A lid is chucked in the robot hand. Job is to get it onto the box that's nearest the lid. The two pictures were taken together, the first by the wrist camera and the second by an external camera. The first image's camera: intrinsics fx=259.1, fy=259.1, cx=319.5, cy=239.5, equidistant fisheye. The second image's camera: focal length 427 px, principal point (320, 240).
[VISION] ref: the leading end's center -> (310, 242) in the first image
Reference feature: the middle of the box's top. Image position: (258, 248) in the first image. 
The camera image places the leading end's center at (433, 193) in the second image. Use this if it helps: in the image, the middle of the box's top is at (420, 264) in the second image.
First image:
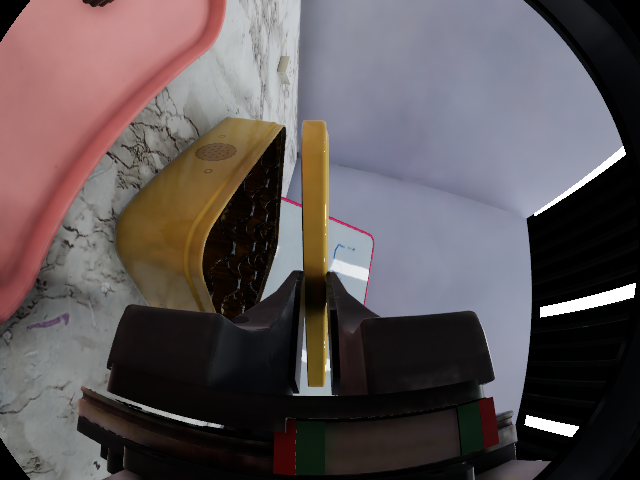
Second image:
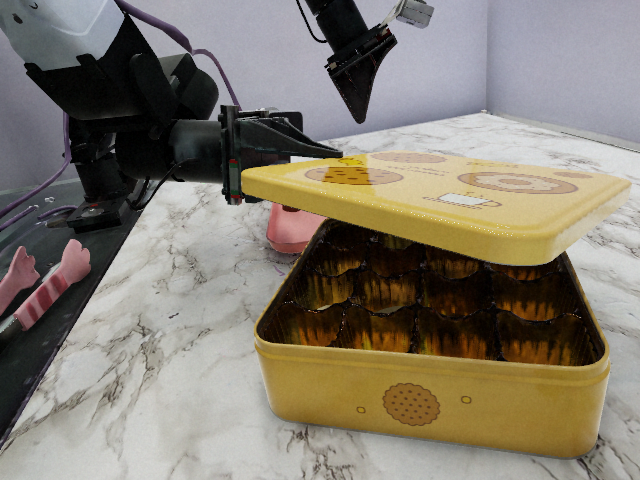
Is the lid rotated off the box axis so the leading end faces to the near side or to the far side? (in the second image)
near side

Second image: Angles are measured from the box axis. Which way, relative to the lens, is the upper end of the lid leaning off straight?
Away from the lens

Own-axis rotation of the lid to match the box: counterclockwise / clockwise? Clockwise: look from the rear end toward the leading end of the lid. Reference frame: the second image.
counterclockwise

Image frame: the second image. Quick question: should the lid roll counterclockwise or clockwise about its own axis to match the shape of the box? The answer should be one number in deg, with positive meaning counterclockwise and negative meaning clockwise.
27

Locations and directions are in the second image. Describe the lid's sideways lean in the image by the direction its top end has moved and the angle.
Right, 8°

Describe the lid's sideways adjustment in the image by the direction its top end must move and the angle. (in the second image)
Left, 8°

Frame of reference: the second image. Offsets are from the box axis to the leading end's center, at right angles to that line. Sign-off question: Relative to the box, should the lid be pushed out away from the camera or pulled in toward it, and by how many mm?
In toward the camera, 11.0 mm

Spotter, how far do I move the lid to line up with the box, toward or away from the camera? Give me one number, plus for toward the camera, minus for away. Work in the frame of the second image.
+11.0 mm
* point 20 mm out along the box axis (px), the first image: (279, 252)
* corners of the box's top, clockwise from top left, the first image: (288, 119), (278, 246), (238, 372), (194, 253)
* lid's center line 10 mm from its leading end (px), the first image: (321, 242)
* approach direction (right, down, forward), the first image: [-0.98, -0.20, -0.01]
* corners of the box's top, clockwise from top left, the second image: (325, 214), (547, 209), (624, 373), (240, 342)
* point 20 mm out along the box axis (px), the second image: (419, 237)
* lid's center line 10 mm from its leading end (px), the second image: (435, 178)
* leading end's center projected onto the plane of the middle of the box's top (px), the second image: (435, 256)
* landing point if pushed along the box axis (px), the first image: (260, 232)

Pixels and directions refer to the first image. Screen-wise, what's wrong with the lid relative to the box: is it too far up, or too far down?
It's too far up on the screen.

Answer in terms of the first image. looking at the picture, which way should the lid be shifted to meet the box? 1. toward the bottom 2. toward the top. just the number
1
